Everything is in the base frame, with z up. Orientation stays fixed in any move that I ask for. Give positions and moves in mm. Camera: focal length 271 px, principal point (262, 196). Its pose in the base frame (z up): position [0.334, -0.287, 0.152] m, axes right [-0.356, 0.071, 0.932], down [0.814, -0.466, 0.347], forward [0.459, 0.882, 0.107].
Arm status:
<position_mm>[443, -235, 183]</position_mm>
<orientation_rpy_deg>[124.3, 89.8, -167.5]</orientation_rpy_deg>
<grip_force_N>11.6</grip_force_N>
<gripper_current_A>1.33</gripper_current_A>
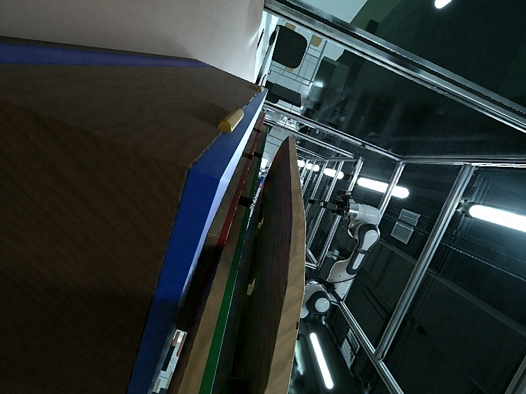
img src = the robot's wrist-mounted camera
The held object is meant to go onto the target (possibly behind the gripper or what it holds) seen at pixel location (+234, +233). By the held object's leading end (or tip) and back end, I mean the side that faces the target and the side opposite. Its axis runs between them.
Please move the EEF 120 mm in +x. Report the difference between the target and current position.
[120, 0, 0]
